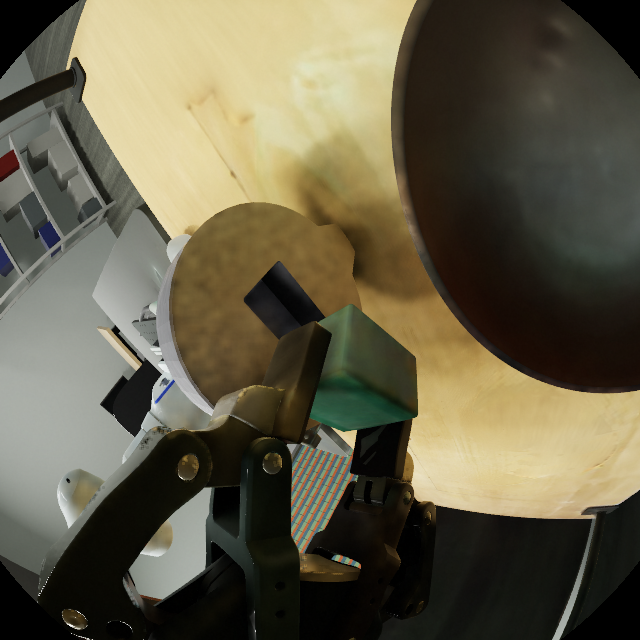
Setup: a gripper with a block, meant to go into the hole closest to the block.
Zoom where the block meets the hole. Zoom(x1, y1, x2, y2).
zoom(90, 180, 480, 570)
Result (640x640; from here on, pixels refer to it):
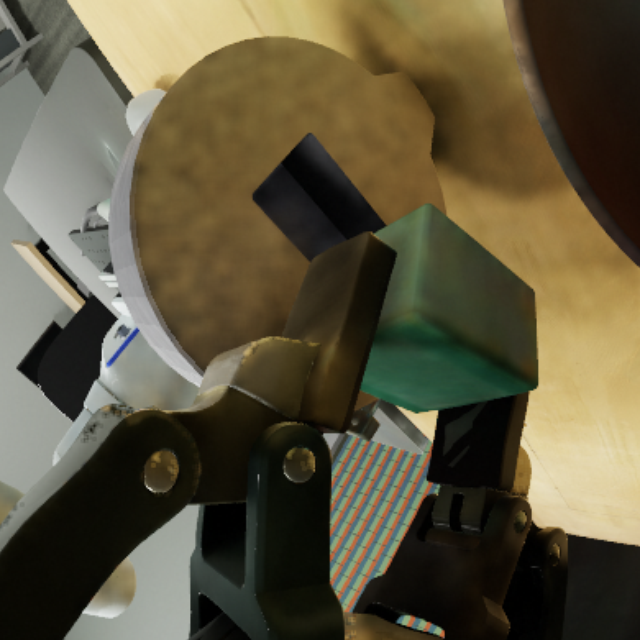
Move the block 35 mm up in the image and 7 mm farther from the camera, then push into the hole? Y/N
No. Tilt the block's tail end 15° down in the image and 3° closer to the camera, pivoting on its leading end. Roll it 12° clockwise, as seen from its tail end. Then make that move, and guide it straight in.
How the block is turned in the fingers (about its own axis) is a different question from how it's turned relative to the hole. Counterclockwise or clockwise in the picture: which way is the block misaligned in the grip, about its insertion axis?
counterclockwise
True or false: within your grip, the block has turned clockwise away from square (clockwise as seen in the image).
False
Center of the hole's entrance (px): (329, 217)
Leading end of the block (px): (366, 343)
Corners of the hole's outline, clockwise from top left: (310, 130), (393, 234), (351, 305), (249, 196)
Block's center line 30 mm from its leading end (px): (462, 310)
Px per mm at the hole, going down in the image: 3.4
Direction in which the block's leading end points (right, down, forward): [-0.68, 0.39, 0.62]
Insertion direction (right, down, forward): [-0.70, 0.14, 0.70]
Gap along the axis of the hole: 18 mm
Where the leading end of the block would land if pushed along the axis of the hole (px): (323, 341)
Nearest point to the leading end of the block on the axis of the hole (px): (372, 206)
